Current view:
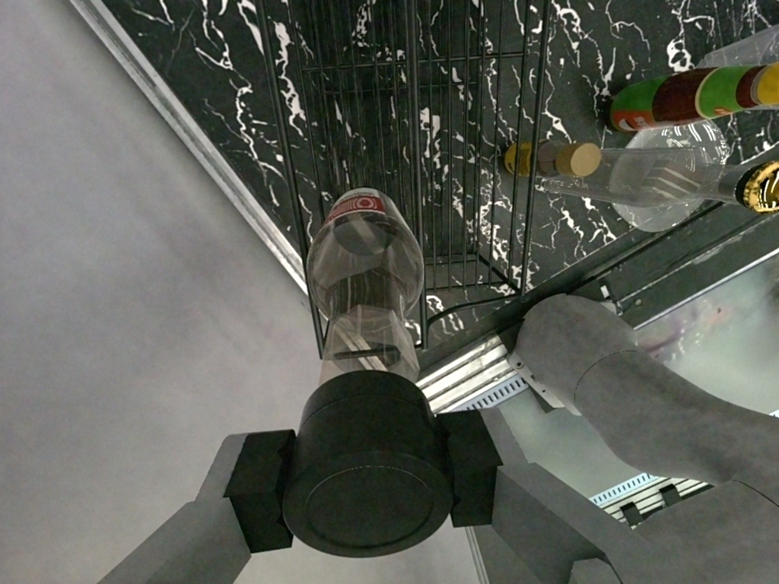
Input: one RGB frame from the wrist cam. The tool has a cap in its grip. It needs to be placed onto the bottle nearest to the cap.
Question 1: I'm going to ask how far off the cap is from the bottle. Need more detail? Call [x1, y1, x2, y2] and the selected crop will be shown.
[210, 260, 500, 550]
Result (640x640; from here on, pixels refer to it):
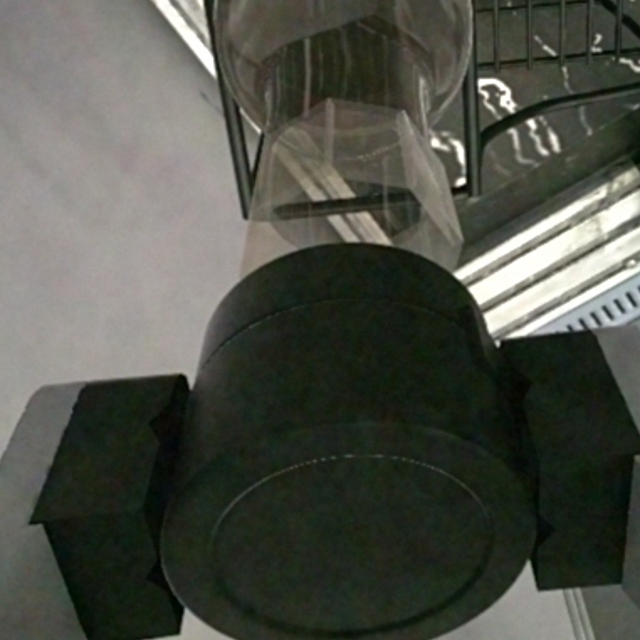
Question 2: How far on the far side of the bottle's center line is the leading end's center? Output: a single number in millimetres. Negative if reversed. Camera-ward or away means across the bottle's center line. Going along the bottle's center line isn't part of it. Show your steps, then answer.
Leading end at (347, 354), bottle at (350, 264)
Gap along the axis ≈ 10.8 mm
Pushed straight on, it lands at (346, 292)
Its miss has a component of 28.7 px to the far side
Scale that way ≈ 6.31 px/mm
Offset = 28.7 / 6.31 = 4.5 mm
Final answer: 4.5
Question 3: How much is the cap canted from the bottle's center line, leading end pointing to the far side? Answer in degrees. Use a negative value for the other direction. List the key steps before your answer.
If it were straight, the cap would be seen about 43° from end-on
It's seen about 46° from end-on
Its tail end leans 46 - 43 = 3° to the far side, so its leading end points to the near side
Final answer: -3
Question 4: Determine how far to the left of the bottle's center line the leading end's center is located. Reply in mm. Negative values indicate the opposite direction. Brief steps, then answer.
Leading end at (347, 354), bottle at (350, 264)
Gap along the axis ≈ 10.8 mm
Pushed straight on, it lands at (346, 292)
Its miss has a component of 4.0 px left
Scale that way ≈ 7.76 px/mm
Offset = 4.0 / 7.76 = 0.5 mm
Final answer: 0.5
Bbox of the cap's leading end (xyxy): [202, 238, 487, 451]
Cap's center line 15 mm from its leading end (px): (350, 471)
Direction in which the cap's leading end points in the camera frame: [-0.08, -0.42, 0.90]
